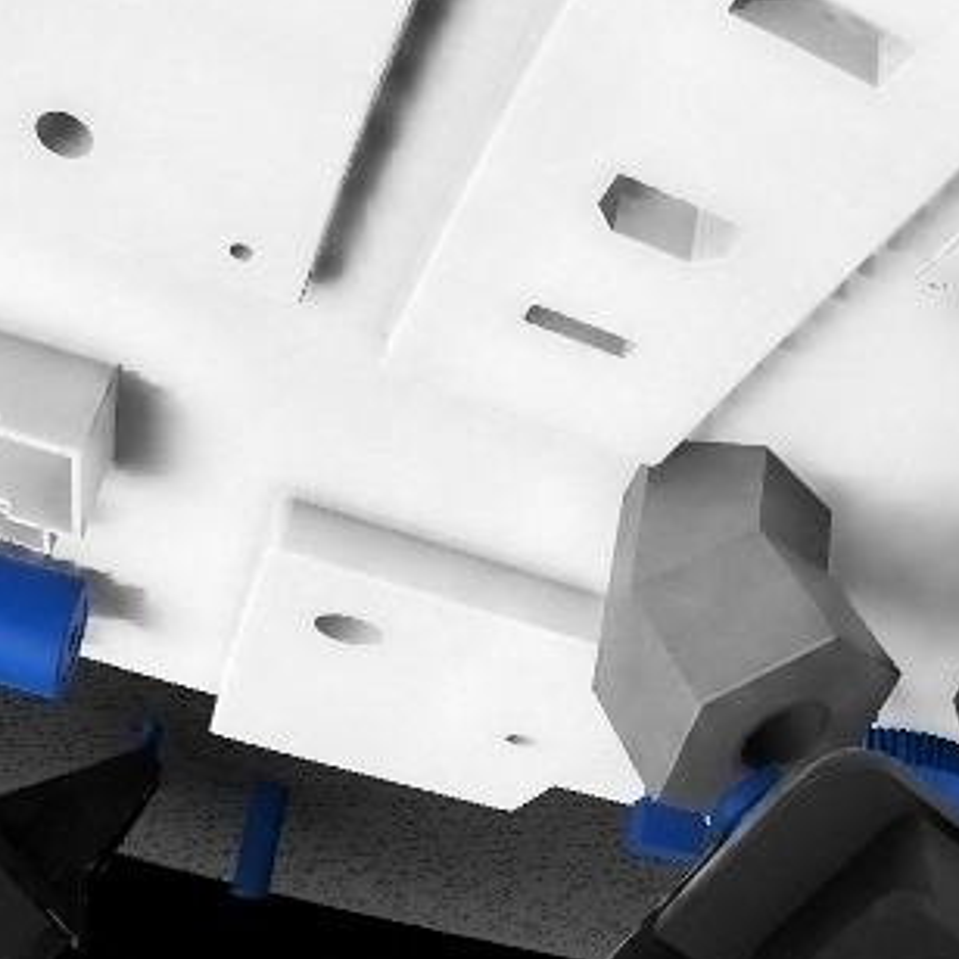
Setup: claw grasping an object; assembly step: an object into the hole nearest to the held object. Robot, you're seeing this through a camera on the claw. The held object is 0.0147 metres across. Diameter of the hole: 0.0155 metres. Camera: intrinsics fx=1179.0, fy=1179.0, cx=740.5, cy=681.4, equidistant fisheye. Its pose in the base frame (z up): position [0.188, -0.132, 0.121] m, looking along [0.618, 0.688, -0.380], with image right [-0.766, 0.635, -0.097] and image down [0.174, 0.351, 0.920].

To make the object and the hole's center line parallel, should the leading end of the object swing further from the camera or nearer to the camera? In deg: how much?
15° further
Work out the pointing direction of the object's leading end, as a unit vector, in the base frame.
[0.53, -0.46, -0.72]
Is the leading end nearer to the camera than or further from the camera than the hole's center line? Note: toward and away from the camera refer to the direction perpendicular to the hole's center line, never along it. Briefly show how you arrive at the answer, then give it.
Leading end at (743, 792), hole at (781, 738)
Gap along the axis ≈ 7.1 mm
Pushed straight in, it lands at (723, 758)
Its miss has a component of 13.3 px nearer to the camera
Scale that way ≈ 2.93 px/mm
Offset = 13.3 / 2.93 = 4.5 mm
Final answer: Nearer
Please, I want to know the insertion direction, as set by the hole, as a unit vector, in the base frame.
[0.55, -0.18, -0.81]
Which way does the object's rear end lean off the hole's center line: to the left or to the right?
Right
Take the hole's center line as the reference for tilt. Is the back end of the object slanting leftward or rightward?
It slants rightward.
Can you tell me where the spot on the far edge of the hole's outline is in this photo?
(792, 757)
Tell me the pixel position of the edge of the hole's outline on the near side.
(770, 718)
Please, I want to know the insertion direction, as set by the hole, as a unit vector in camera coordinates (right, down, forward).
[-0.46, -0.71, 0.53]
